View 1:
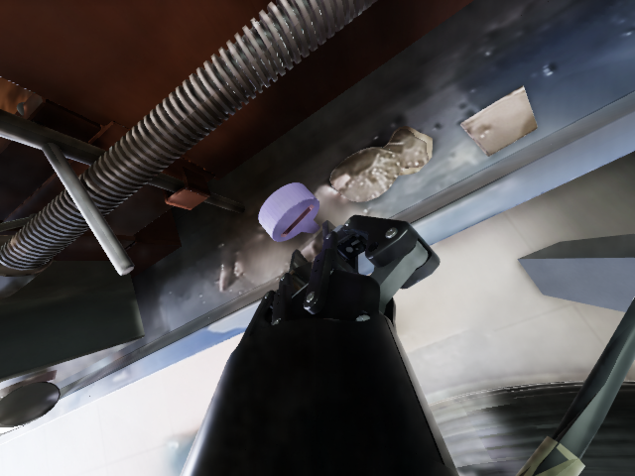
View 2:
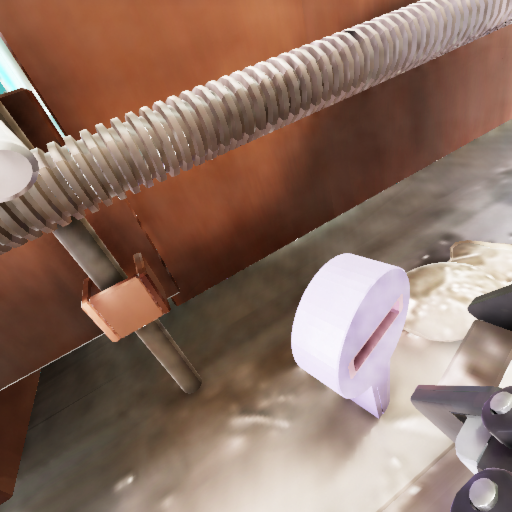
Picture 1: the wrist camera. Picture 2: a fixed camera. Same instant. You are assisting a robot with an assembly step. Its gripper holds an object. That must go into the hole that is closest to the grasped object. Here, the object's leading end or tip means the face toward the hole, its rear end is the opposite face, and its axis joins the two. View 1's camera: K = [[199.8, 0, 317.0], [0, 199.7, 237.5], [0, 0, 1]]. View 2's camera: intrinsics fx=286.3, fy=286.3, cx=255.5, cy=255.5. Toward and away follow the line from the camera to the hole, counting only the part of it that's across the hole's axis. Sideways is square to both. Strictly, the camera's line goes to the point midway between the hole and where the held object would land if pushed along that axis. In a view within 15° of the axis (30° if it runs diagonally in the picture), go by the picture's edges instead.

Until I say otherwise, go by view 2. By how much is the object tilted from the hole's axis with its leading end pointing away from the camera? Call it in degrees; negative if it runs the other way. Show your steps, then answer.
If it were straight, the object would be seen about 82° from end-on
It's seen about 82° from end-on
Its rear end leans 82 - 82 = 0°
=> 0

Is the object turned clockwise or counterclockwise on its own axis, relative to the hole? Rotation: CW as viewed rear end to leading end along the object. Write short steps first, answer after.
Across its leading end, its midline runs from (428, 403) to (475, 322)
Matched to the hole, that would run from (428, 400) to (474, 327)
So it's rolled about 9° counterclockwise
=> counterclockwise

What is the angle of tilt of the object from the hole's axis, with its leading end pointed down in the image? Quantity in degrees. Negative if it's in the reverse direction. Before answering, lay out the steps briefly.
Leading end at (453, 360)
10 mm back along its center line: (485, 376)
If it were straight, that would be at (486, 375)
The difference has a component of 1.2 px down in the image
At about 2.9 px/mm, that's 1.2 / 2.9 = 0.4 mm
Its rear end leans asin(0.4 / 10) = 2° that way, so its leading end points up in the image
=> -2

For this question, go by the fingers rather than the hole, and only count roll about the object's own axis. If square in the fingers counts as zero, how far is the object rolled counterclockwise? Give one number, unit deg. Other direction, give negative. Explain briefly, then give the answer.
Across its leading end, its midline runs from (428, 403) to (475, 322)
Square in the fingers, that would run from (428, 403) to (474, 323)
So it's rolled about 1° counterclockwise
=> 1

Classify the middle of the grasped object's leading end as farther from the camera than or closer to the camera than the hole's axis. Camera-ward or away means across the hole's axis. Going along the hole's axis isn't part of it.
closer

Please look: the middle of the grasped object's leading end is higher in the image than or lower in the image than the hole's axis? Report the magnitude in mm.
2.8 mm higher

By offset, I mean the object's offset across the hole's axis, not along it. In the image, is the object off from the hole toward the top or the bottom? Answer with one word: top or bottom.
top

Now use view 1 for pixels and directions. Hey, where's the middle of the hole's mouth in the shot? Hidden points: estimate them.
(297, 221)

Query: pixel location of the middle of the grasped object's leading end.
(314, 239)

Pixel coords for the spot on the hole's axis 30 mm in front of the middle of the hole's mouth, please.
(315, 241)

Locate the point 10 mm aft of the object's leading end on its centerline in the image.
(320, 247)

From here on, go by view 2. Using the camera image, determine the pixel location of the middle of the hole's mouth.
(378, 334)

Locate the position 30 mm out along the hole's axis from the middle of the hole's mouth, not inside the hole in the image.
(455, 370)

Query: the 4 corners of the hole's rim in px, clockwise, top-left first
(399, 298), (399, 312), (355, 373), (353, 359)

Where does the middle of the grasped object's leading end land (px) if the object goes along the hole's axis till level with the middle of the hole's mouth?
(379, 327)

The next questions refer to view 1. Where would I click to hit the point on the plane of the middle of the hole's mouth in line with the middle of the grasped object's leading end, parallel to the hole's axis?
(296, 220)
